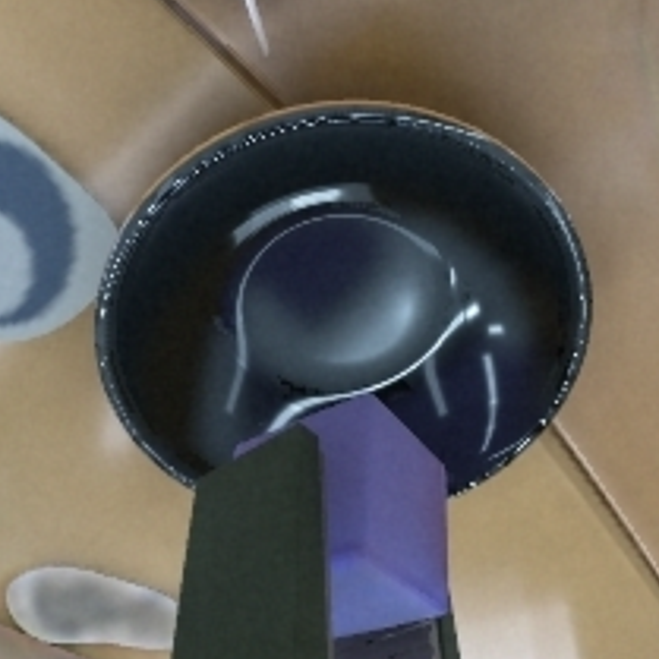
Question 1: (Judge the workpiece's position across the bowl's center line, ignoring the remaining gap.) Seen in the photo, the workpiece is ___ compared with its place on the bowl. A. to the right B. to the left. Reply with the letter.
B
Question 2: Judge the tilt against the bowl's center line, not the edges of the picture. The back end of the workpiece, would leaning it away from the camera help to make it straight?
No
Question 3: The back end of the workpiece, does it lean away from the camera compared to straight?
Yes
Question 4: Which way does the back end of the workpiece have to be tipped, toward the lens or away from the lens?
Toward the lens
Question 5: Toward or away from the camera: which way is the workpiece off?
Away from the camera
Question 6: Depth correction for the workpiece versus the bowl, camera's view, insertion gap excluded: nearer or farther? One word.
nearer
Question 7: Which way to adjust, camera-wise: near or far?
Near.
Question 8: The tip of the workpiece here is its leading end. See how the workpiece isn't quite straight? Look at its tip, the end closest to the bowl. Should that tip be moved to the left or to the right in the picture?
Left
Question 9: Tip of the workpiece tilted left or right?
Right
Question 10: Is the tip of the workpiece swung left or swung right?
It's swung right.
